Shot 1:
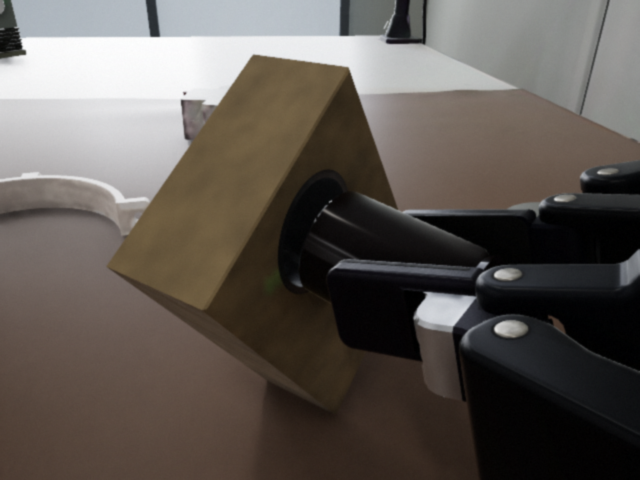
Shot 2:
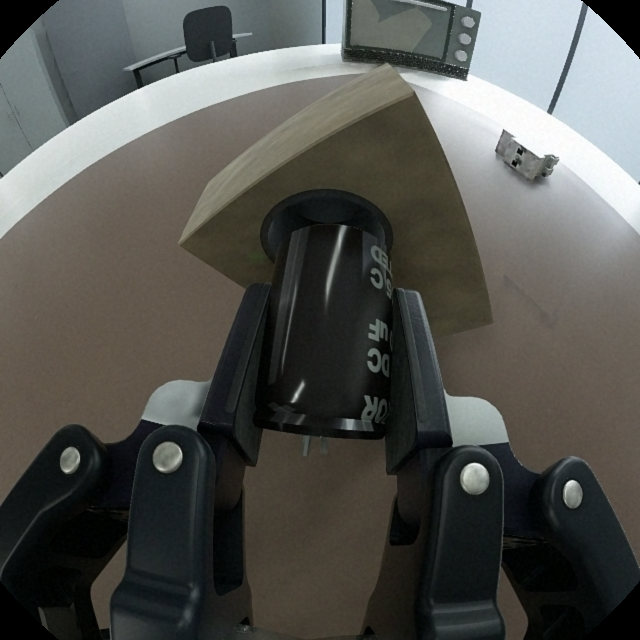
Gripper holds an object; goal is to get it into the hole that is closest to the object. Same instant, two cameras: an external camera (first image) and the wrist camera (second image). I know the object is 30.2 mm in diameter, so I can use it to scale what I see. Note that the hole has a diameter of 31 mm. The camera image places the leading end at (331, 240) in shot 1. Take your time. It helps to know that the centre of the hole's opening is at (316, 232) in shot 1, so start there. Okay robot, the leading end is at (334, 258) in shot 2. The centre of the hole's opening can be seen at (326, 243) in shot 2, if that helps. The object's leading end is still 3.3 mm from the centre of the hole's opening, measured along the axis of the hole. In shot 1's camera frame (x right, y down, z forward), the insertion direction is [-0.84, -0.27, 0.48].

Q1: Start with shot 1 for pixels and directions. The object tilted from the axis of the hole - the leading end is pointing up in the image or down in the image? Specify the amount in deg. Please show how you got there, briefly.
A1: Leading end at (331, 240)
10 mm back along its center line: (360, 255)
If it were straight, that would be at (362, 250)
The difference has a component of 5.3 px down in the image
At about 3.74 px/mm, that's 5.3 / 3.74 = 1.4 mm
Its rear end leans asin(1.4 / 10) = 8° that way, so its leading end points up in the image
Answer: 8 degrees up
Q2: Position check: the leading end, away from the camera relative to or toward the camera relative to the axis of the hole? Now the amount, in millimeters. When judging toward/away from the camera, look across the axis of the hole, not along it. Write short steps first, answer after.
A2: Shot 1: leading end at (331, 240), hole at (316, 232)
Shot 2: leading end at (334, 258), hole at (326, 243)
Let g be the gap along the axis, d the offset away from shot 1's camera, and s the offset downward in shot 1
s ≈ 0.8 mm
In shot 1 it looks 4.4 mm out along the axis: 0.87 g + 0.48 d = 4.4
In shot 2 it looks 2.3 mm across the axis (right is positive): 0.85 d - 0.52 s = 2.3
Solving: g = 3.3 mm, d = 3.2 mm
Answer: 3.2 mm away
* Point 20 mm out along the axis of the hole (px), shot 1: (381, 253)
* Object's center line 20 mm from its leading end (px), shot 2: (327, 330)
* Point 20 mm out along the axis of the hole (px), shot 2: (323, 307)
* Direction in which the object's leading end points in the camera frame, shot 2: [0.10, -0.93, 0.36]
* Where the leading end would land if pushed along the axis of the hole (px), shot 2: (334, 249)
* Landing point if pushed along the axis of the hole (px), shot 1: (321, 237)
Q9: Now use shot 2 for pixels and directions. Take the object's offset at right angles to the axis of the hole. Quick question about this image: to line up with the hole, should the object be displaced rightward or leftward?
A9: It should be displaced leftward.
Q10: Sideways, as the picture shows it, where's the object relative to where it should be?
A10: Too far right
